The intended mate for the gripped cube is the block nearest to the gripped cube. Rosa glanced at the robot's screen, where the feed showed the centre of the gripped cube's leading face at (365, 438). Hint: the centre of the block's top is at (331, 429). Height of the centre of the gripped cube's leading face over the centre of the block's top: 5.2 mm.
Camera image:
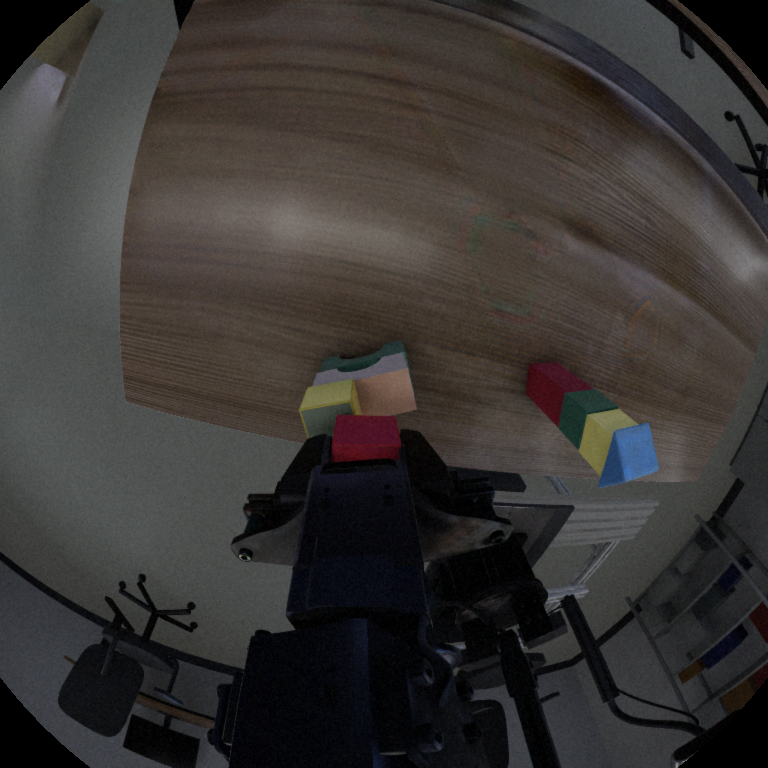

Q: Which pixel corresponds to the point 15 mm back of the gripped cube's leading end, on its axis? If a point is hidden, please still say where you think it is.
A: (365, 454)
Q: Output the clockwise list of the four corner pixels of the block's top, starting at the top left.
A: (297, 409), (352, 399), (363, 447), (312, 455)
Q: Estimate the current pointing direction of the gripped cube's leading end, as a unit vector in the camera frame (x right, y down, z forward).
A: [-0.05, -0.36, 0.93]
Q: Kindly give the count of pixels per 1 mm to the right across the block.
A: 1.8
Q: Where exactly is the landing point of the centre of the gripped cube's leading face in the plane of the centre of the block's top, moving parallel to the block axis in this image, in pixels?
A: (365, 433)
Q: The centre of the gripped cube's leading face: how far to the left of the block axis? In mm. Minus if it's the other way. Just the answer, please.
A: -18.8
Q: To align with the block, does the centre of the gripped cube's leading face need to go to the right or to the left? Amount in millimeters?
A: Left, 18.8 mm
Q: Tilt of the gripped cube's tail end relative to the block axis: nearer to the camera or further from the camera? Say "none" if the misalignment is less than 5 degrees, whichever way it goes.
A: none
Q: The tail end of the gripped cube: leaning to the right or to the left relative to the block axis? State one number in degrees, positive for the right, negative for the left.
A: 0
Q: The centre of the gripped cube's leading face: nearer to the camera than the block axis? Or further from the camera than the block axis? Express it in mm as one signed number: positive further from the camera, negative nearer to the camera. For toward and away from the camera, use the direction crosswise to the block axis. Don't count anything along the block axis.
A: 1.1
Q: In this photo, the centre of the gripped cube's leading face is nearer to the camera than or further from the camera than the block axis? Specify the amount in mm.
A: Further, 1.1 mm
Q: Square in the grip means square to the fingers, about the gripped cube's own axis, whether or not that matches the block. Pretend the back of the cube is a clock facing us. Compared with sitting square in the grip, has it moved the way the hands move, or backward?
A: It has moved the way the hands move, 6°.
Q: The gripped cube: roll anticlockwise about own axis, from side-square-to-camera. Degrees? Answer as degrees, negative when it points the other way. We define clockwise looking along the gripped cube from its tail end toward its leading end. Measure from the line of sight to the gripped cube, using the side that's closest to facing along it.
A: -2
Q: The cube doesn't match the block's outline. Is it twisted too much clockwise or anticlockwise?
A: clockwise
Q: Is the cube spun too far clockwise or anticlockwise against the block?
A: clockwise
